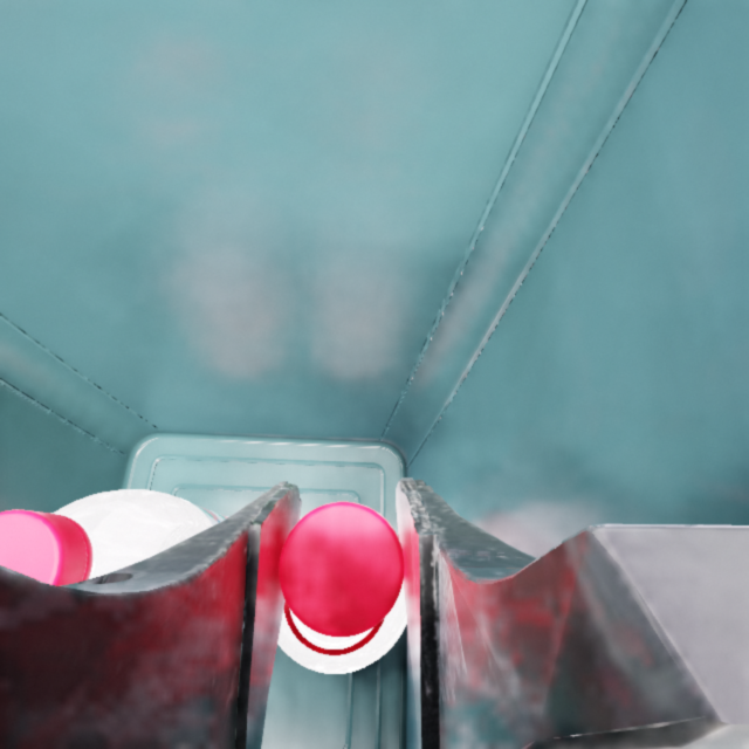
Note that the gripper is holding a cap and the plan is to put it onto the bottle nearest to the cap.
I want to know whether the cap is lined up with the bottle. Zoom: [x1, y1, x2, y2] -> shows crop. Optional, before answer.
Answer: [210, 439, 520, 749]
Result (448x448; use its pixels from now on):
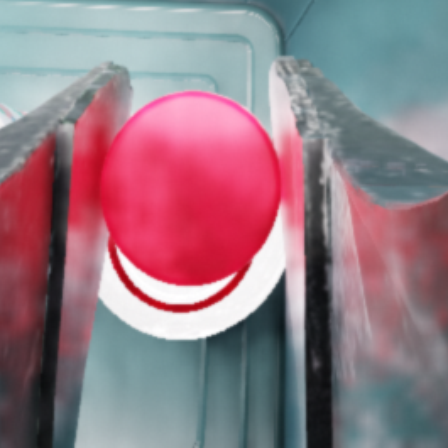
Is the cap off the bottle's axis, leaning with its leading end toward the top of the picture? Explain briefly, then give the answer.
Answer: Leading end at x=196, y=179
10 mm back along its center line: x=191, y=183
If it were straight, that would be at x=196, y=179
The difference has a component of 4.3 px toward the bottom of the picture
At about 6.22 px/mm, that's 4.3 / 6.22 = 0.7 mm
Its rear end leans asin(0.7 / 10) = 4° that way, so its leading end points toward the top of the picture
So: Yes
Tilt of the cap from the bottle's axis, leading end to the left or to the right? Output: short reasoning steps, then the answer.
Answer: Leading end at x=196, y=179
10 mm back along its center line: x=191, y=183
If it were straight, that would be at x=196, y=179
The difference has a component of 5.1 px to the left
At about 5.76 px/mm, that's 5.1 / 5.76 = 0.9 mm
Its rear end leans asin(0.9 / 10) = 5° that way, so its leading end points to the right
So: Right
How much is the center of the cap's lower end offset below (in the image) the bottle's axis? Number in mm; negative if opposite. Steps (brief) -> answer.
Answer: Leading end at x=196, y=179, bottle at x=182, y=229
Gap along the axis ≈ 3.2 mm
Pushed straight on, it lands at x=196, y=179
Its miss has a component of 49.9 px toward the top of the picture
Scale that way ≈ 5.77 px/mm
Offset = 49.9 / 5.77 = 8.6 mm
So: -8.6
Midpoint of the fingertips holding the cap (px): x=197, y=44
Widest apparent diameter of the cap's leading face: 182 px
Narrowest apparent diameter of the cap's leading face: 167 px
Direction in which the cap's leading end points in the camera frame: [0.03, 0.31, 0.95]
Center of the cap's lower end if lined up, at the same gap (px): x=181, y=230
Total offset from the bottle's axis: 9.0 mm
